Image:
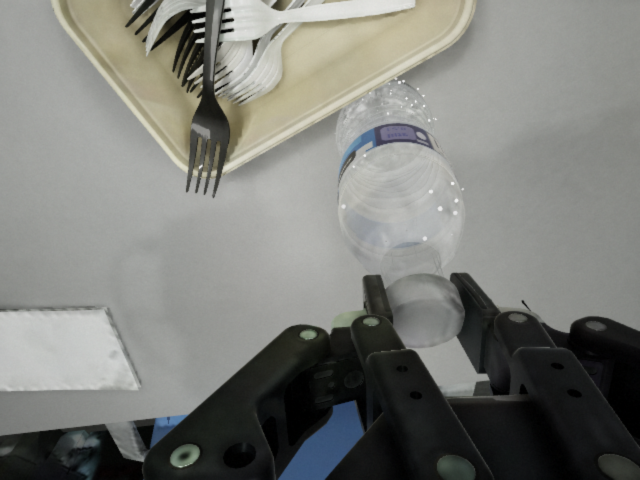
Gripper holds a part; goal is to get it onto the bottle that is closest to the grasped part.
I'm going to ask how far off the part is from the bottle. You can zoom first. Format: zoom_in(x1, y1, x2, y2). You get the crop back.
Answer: zoom_in(350, 250, 470, 370)
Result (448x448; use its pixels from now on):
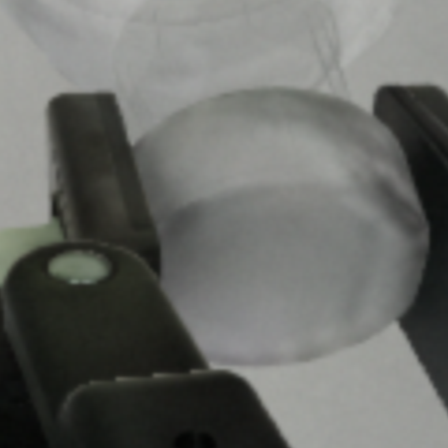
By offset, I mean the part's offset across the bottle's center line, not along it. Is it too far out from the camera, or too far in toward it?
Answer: Too far out from the camera, 2 mm.
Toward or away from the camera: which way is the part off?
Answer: Away from the camera
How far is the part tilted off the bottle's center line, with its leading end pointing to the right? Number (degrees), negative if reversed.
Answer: -1
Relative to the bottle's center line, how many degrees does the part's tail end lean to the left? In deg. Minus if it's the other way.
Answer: -1
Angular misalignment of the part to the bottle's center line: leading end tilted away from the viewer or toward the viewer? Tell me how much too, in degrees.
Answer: 7° toward
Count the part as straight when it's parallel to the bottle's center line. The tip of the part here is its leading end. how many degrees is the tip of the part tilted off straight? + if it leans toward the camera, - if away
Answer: +7°
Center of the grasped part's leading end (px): [254, 185]
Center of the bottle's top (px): [237, 114]
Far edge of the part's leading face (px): [272, 274]
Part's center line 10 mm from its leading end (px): [272, 264]
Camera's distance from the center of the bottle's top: 17.1 cm
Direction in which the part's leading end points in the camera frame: [0.00, -0.65, 0.76]
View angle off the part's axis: 50°
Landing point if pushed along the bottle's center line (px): [243, 128]
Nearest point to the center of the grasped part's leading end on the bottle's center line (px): [248, 171]
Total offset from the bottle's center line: 2 mm
